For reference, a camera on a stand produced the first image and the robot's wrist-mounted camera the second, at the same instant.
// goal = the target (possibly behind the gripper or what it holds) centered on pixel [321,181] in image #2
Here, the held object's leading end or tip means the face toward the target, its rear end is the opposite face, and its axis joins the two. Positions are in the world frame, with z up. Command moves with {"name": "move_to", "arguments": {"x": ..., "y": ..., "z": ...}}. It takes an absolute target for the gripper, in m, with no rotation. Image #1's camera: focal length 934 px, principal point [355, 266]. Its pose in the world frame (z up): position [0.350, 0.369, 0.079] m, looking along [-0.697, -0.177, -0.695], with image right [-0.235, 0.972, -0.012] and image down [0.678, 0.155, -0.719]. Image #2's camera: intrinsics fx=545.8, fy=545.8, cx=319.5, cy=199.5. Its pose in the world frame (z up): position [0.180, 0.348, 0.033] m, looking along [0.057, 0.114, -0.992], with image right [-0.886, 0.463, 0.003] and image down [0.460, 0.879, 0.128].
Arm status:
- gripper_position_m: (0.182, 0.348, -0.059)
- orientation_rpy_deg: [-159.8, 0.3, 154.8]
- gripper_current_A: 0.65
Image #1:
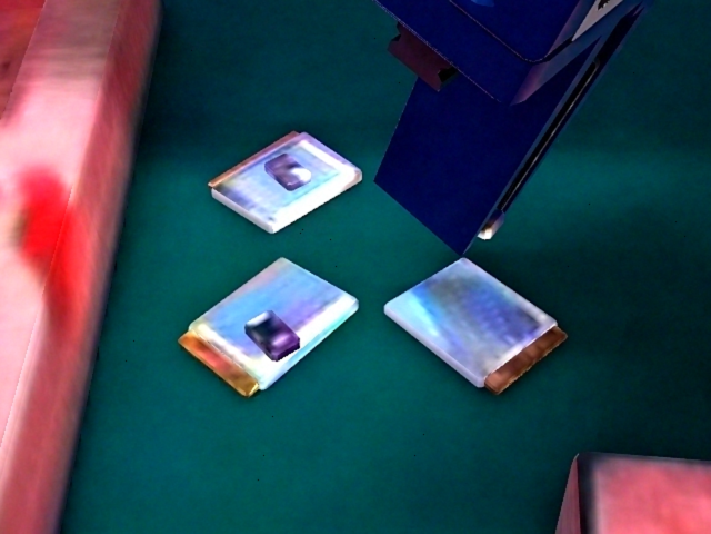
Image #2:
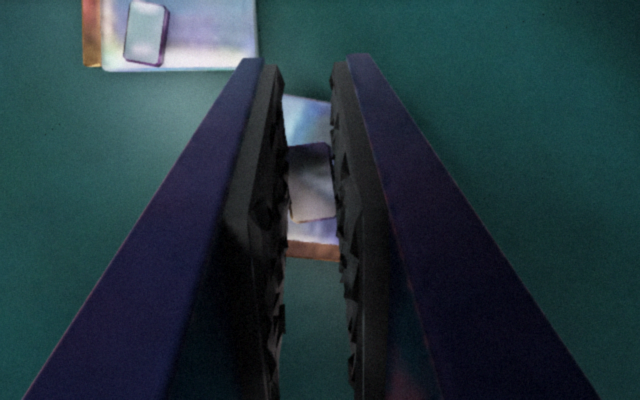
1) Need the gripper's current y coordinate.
0.348 m

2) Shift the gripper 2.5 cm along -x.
{"name": "move_to", "arguments": {"x": 0.157, "y": 0.348, "z": -0.059}}

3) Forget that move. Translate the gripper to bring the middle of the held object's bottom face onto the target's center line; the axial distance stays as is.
{"name": "move_to", "arguments": {"x": 0.181, "y": 0.352, "z": -0.059}}
